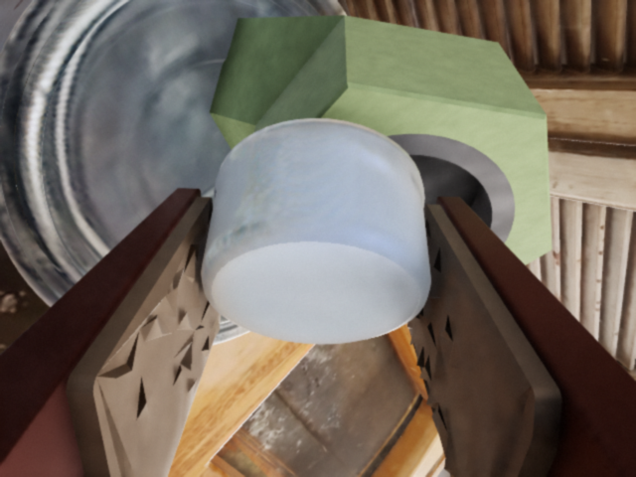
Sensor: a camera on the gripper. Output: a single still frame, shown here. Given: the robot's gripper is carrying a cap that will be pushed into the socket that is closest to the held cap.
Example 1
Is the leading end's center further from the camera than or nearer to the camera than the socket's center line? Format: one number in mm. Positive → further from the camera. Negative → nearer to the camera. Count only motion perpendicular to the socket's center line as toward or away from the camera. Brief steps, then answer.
Leading end at [319, 200], socket at [399, 230]
Gap along the axis ≈ 7.2 mm
Pushed straight in, it lands at [320, 172]
Its miss has a component of 62.6 px nearer to the camera
Scale that way ≈ 4.44 px/mm
Offset = 62.6 / 4.44 = 14.1 mm
=> -14.1

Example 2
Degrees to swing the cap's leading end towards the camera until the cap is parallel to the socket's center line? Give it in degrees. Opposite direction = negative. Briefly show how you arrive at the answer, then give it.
If it were straight, the cap would be seen about 39° from end-on
It's seen about 48° from end-on
Its tail end leans 48 - 39 = 9° further from the camera, so its leading end points nearer to the camera
=> -9

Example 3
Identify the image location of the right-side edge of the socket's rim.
[491, 224]

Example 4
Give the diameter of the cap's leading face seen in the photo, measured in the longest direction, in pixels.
208

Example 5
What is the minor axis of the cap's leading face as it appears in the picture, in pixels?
140

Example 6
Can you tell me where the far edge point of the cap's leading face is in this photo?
[329, 258]

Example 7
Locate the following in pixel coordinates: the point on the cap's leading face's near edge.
[304, 117]

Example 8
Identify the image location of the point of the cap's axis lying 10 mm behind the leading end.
[317, 254]

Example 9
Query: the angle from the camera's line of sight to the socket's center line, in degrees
44

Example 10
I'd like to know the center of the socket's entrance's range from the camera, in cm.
8.4 cm

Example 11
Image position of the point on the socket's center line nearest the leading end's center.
[403, 258]

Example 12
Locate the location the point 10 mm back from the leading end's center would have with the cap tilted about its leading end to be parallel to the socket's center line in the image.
[317, 247]
